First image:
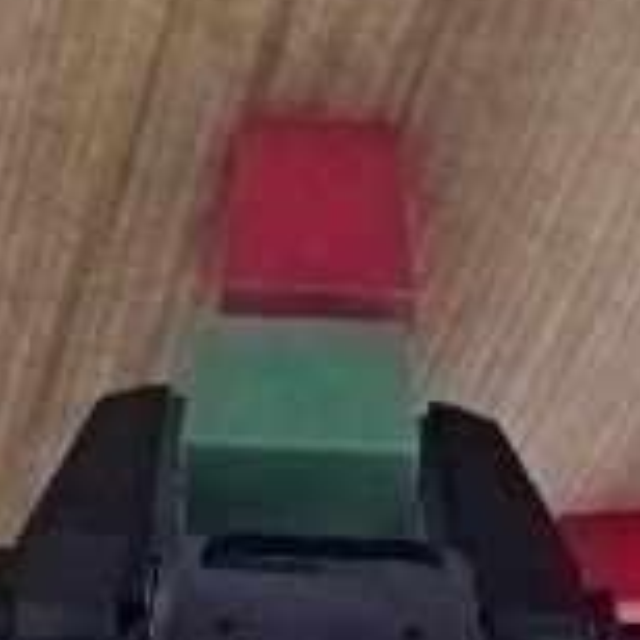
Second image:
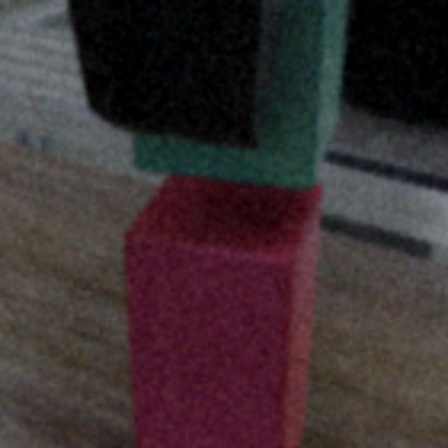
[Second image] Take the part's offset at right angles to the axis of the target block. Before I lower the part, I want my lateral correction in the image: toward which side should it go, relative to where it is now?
The left.

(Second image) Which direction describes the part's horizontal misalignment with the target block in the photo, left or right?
Right

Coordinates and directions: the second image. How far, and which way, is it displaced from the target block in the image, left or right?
2.1 mm right

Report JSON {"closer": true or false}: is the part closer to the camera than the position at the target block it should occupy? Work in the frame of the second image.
{"closer": false}

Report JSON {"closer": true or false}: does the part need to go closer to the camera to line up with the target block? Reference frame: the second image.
{"closer": true}
